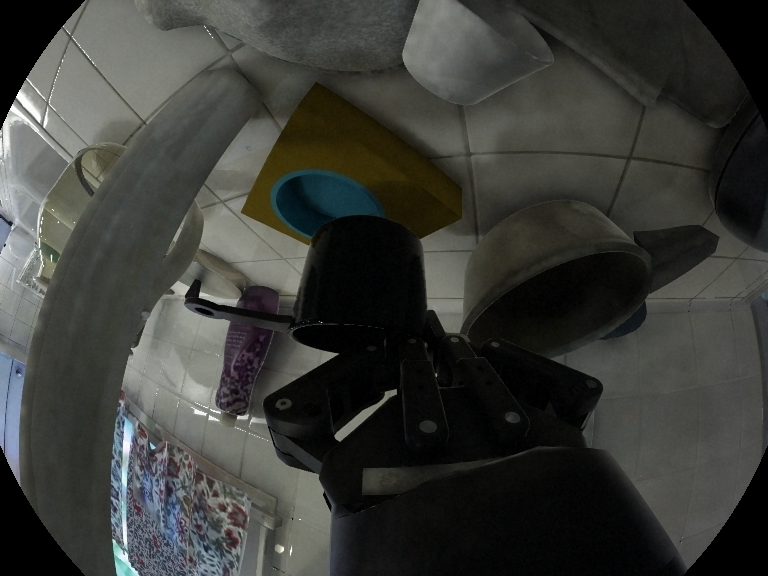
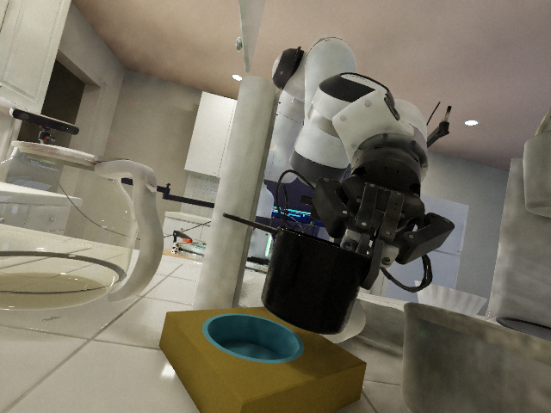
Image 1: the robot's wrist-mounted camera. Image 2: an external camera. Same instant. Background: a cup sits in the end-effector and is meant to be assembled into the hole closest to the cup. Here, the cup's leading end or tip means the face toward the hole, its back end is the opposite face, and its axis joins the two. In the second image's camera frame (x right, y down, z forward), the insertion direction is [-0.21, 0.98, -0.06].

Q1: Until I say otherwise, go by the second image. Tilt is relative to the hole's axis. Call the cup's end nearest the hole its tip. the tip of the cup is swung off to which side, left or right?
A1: left
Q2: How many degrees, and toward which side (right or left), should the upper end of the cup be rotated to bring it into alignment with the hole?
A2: 5° to the left
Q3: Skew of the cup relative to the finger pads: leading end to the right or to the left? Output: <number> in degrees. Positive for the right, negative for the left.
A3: 4
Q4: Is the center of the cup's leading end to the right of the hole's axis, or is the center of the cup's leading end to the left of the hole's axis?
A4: right
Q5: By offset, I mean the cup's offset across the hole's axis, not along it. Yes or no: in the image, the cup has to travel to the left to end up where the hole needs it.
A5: Yes
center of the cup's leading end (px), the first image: (367, 247)
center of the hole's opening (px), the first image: (326, 213)
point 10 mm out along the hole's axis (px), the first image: (322, 224)
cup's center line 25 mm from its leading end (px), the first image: (363, 283)
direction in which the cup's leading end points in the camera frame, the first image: [0.06, -0.91, 0.41]
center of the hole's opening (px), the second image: (253, 334)
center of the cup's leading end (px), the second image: (301, 313)
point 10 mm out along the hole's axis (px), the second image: (256, 321)
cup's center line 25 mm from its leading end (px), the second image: (310, 283)
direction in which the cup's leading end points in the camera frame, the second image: [-0.30, 0.95, -0.04]
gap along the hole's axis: 25.4 mm
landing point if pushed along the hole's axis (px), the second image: (294, 345)
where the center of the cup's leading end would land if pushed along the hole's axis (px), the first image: (374, 216)
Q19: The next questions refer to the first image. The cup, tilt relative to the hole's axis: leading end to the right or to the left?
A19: left
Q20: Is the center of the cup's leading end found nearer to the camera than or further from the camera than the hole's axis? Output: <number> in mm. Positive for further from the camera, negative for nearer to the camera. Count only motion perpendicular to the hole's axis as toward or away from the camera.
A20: -11.3
